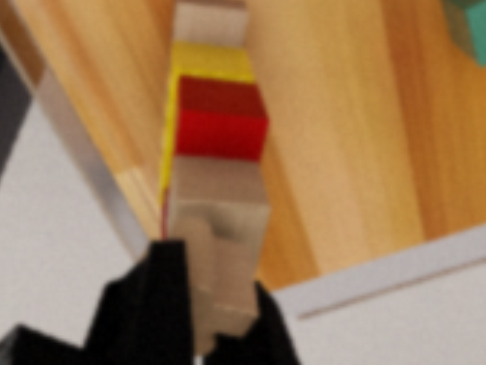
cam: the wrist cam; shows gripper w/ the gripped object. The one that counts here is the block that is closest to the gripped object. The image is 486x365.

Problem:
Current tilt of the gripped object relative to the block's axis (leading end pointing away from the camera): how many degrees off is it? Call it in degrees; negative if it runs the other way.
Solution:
-7.6
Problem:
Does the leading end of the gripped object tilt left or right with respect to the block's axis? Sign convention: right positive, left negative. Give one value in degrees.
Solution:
1.6
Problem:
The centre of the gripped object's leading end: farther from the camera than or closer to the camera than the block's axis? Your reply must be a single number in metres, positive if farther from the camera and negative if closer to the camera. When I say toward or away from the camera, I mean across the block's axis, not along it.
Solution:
-0.003
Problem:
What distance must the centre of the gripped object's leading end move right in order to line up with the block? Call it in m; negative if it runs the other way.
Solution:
0.008
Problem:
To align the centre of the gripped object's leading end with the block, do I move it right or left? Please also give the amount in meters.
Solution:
Right, 0.008 m
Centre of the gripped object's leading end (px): (192, 254)
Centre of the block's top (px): (217, 242)
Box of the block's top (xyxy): [167, 201, 272, 279]
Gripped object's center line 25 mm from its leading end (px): (194, 323)
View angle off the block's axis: 39.1°
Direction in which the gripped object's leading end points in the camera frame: [-0.07, -0.69, 0.72]
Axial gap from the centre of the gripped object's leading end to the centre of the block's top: 0.008 m
